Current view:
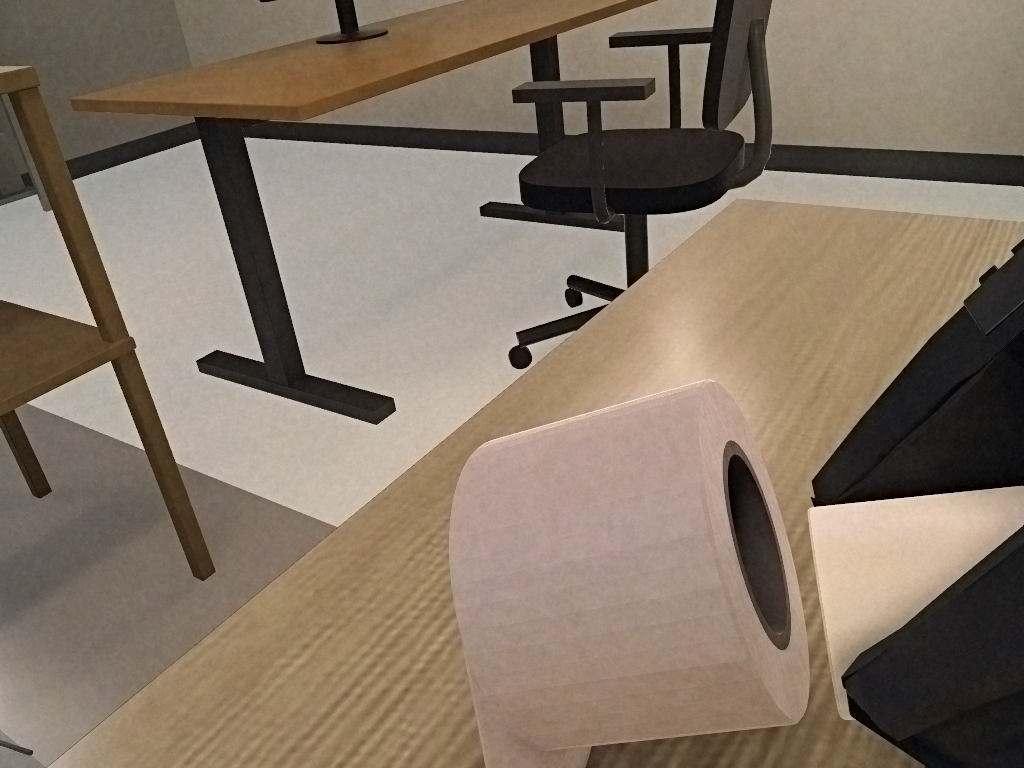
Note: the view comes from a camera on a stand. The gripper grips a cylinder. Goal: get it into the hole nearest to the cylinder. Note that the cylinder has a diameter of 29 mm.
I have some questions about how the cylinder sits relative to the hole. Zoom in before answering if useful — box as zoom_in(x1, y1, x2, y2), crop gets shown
zoom_in(444, 188, 1024, 768)
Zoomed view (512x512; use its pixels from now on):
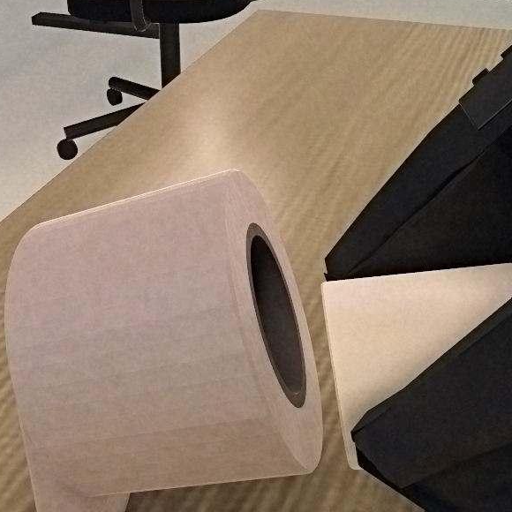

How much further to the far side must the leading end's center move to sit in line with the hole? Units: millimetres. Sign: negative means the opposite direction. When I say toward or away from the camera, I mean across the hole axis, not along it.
17

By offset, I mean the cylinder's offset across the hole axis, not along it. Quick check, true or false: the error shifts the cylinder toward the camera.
True

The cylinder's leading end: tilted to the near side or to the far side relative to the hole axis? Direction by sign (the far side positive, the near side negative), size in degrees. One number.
-7.3

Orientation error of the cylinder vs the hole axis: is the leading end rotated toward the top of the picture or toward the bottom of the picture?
Up

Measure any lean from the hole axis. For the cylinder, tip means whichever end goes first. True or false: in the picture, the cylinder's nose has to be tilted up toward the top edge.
False

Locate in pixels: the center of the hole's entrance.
(277, 312)

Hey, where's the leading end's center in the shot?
(334, 372)

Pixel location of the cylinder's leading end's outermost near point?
(333, 379)

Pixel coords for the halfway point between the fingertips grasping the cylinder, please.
(390, 394)

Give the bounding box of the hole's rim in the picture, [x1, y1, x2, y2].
[250, 235, 302, 394]

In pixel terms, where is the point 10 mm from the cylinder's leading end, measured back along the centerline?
(402, 368)

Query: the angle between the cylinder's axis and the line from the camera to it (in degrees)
88.7°

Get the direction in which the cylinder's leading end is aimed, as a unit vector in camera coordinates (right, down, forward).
[-0.93, 0.15, 0.32]

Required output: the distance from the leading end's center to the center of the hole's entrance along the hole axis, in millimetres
10 mm

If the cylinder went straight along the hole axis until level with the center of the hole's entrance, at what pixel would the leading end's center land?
(273, 382)

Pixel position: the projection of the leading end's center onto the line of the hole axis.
(331, 301)
